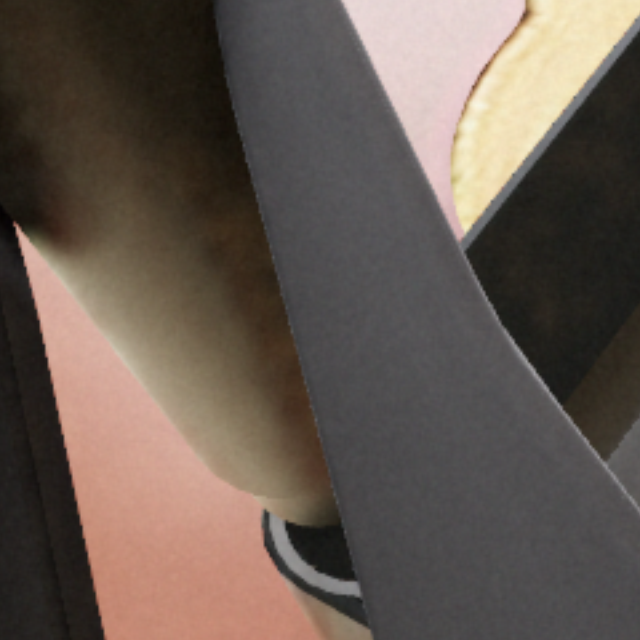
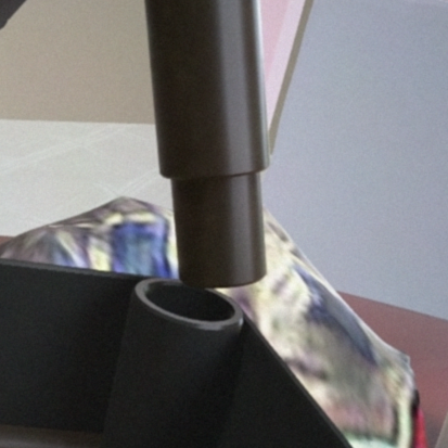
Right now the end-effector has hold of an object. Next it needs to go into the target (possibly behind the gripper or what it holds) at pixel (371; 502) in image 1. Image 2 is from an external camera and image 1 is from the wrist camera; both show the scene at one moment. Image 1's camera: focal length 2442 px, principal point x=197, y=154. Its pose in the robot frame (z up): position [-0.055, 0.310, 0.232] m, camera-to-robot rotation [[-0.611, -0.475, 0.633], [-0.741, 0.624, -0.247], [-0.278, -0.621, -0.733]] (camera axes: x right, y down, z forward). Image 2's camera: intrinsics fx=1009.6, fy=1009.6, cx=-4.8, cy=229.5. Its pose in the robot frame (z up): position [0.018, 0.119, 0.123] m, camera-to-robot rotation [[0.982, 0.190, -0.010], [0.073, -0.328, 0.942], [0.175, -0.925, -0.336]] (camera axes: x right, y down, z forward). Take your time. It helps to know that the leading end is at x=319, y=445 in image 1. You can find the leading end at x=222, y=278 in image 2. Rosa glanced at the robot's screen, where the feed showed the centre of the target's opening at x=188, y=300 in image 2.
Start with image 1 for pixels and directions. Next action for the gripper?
Tilt the object's tail end 19° farther from the camera, pivoting on its leading end. Shift the object 2 mm right and 4 mm closer to the camera. Then slide it straight in.
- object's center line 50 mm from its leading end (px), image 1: x=206, y=248
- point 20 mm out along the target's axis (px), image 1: x=311, y=365
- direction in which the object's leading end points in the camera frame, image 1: [0.19, 0.36, 0.92]
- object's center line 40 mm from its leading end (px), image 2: x=202, y=19
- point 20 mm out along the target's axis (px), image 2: x=220, y=181
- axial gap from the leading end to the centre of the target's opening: 5 mm
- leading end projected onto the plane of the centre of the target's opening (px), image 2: x=215, y=305
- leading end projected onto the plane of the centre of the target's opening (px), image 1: x=333, y=475
